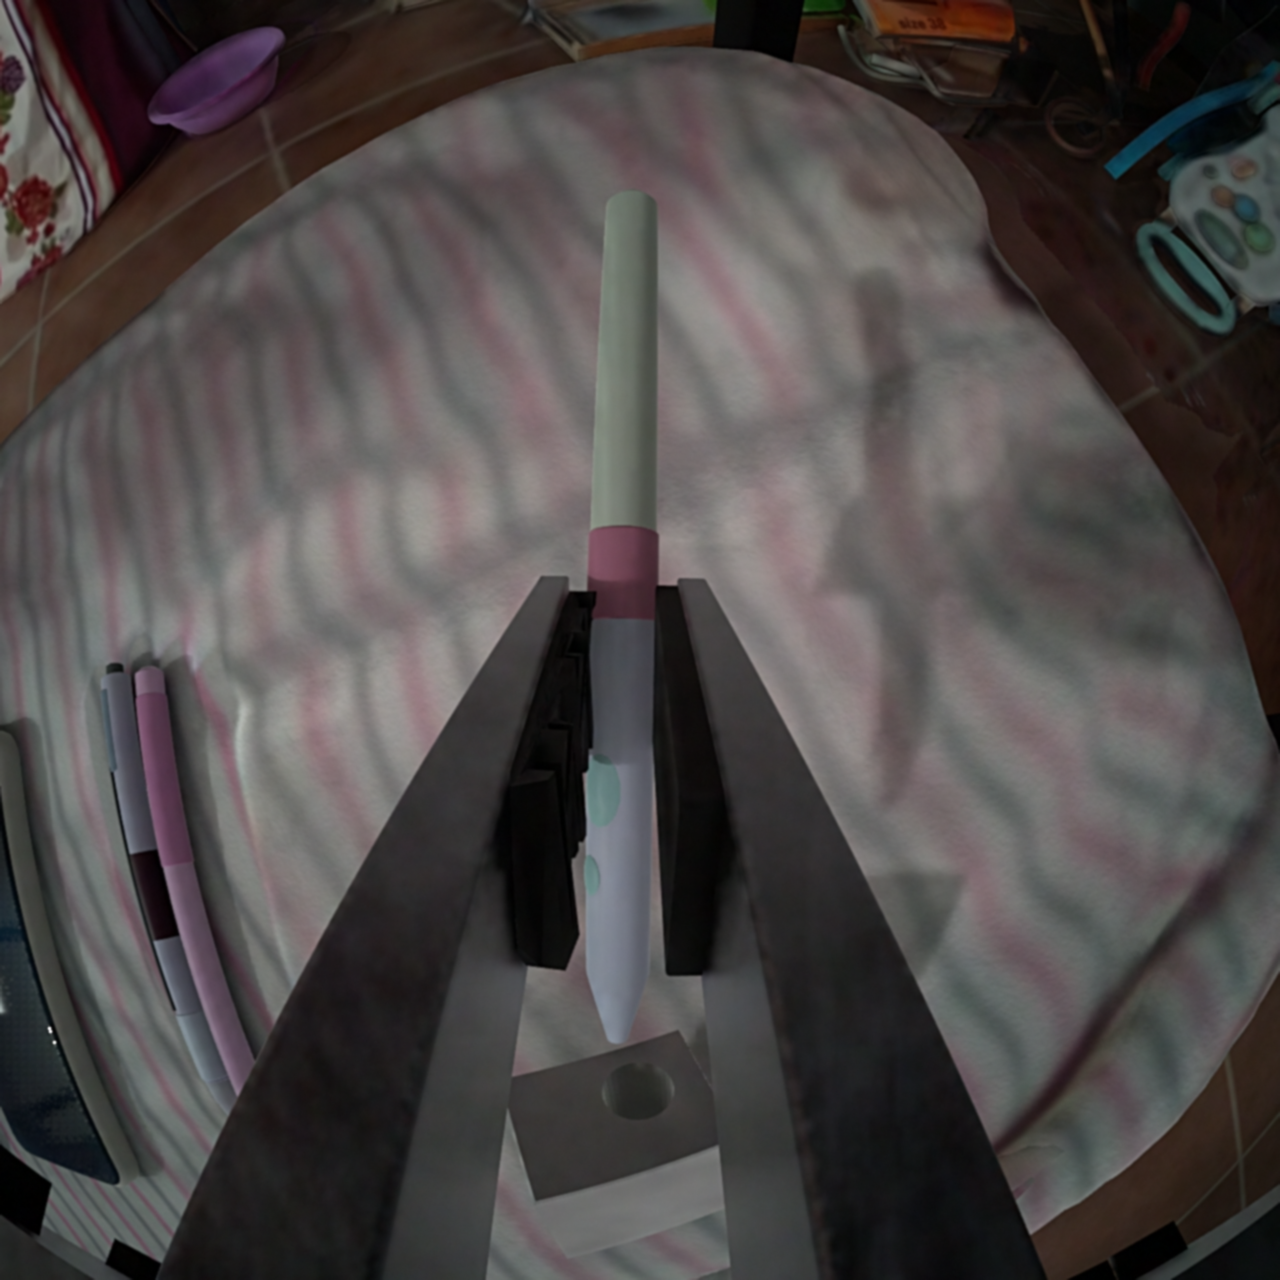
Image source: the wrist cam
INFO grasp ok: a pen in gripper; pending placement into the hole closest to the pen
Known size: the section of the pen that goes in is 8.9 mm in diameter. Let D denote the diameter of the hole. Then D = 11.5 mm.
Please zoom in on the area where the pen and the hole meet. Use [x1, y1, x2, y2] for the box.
[500, 900, 830, 1230]
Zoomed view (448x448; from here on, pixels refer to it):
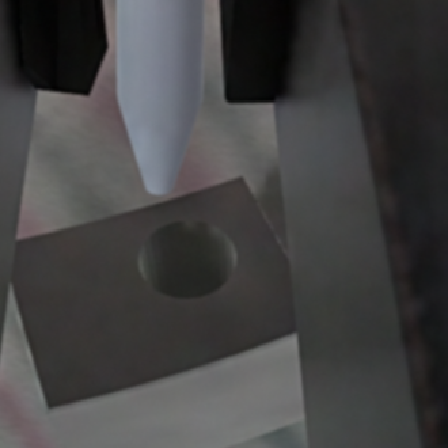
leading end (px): (159, 187)
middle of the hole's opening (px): (187, 258)
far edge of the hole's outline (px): (181, 220)
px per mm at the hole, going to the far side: 6.7
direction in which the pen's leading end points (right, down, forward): [-0.02, 1.00, -0.04]
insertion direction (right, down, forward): [0.06, 0.94, 0.34]
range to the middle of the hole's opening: 11.1 cm
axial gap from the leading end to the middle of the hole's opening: 13.2 mm
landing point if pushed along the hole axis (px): (168, 244)
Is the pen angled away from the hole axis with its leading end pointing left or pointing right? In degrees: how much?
6 degrees left
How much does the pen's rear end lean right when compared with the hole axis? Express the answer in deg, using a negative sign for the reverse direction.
6
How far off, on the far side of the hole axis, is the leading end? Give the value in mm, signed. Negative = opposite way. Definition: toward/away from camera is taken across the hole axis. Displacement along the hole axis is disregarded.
2.4
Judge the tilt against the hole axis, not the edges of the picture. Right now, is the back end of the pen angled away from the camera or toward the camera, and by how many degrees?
Away from the camera, 21 degrees
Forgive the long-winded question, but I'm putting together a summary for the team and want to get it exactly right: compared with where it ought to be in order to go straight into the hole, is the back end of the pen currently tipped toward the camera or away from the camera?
Away
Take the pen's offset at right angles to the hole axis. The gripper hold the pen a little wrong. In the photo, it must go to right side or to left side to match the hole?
Right side
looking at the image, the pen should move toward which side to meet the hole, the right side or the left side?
the right side
